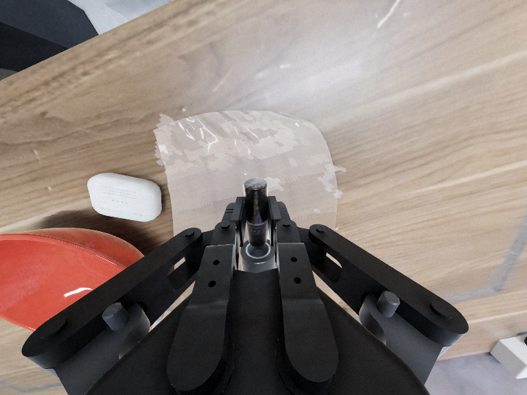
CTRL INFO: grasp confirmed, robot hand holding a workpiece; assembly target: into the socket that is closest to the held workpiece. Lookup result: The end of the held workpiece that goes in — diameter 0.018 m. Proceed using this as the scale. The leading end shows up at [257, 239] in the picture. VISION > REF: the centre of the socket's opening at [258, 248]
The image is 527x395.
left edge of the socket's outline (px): [247, 249]
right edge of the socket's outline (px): [268, 248]
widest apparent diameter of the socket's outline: 21 px
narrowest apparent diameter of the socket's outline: 16 px
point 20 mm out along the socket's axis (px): [257, 231]
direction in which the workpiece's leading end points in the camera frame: [0.00, 0.82, 0.57]
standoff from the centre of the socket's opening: 7.6 mm
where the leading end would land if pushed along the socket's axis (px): [257, 245]
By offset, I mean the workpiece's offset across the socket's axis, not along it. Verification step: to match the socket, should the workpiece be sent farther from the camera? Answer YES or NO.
NO
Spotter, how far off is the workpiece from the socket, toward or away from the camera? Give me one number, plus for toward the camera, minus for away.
-4.3 mm
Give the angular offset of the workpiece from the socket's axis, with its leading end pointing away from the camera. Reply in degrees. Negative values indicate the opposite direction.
+9
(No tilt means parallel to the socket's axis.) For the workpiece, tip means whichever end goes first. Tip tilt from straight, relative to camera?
9° away from the camera.
